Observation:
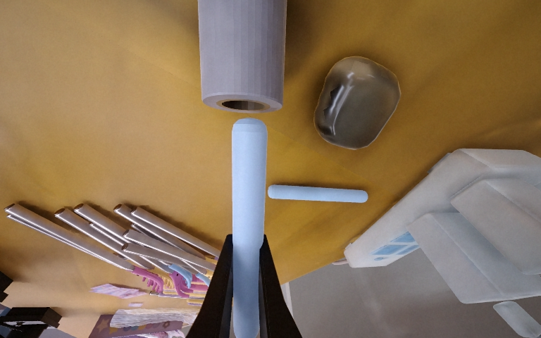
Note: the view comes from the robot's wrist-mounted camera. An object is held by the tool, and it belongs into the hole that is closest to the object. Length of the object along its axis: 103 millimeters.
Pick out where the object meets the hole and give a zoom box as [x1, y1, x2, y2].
[140, 70, 340, 270]
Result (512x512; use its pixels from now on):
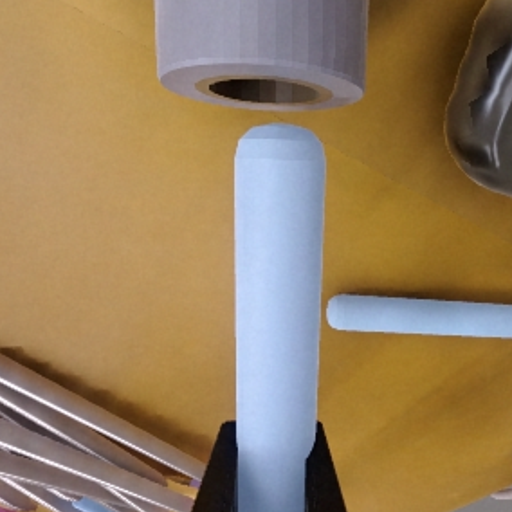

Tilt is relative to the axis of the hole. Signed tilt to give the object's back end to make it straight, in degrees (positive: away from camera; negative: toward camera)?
-3°

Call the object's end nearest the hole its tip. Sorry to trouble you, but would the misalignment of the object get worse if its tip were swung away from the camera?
No

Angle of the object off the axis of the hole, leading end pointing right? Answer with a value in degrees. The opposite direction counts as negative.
0

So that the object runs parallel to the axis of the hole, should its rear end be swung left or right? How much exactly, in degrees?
0°
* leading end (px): (281, 124)
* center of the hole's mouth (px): (265, 92)
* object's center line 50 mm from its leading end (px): (277, 426)
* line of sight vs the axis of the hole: 78°
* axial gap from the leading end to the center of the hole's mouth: 4.4 mm
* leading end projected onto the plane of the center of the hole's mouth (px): (282, 92)
